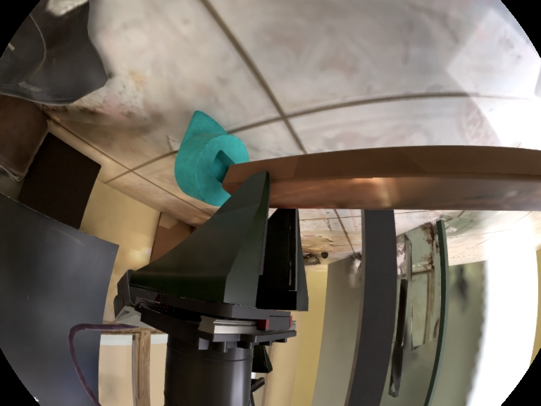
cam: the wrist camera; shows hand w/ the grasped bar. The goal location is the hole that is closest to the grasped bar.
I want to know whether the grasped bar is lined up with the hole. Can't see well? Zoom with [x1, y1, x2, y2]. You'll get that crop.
[130, 40, 440, 350]
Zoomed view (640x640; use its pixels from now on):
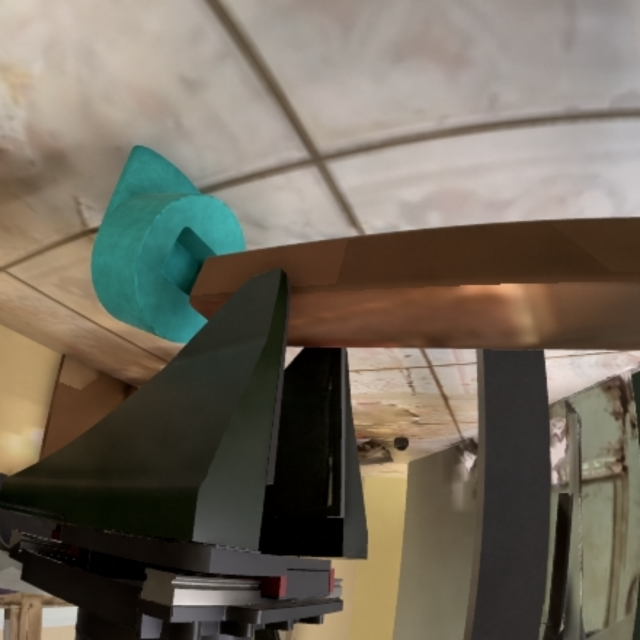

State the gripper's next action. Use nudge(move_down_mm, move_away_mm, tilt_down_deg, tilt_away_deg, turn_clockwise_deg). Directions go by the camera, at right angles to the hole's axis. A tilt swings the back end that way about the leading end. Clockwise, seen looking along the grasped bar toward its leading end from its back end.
nudge(-10.5, 1.2, 13, 2, -4)

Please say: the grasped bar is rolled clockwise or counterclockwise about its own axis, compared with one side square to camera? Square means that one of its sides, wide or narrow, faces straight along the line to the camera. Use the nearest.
clockwise
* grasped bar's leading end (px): (225, 303)
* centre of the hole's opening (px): (197, 270)
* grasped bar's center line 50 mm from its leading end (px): (339, 297)
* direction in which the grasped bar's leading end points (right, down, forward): [-0.83, -0.01, 0.56]
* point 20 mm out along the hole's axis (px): (232, 277)
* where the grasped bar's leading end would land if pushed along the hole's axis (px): (190, 293)
